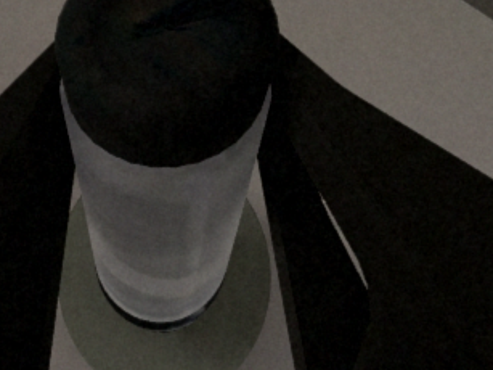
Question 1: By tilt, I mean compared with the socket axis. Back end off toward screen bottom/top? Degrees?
Toward screen top, 8°

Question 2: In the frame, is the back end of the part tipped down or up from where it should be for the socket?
up
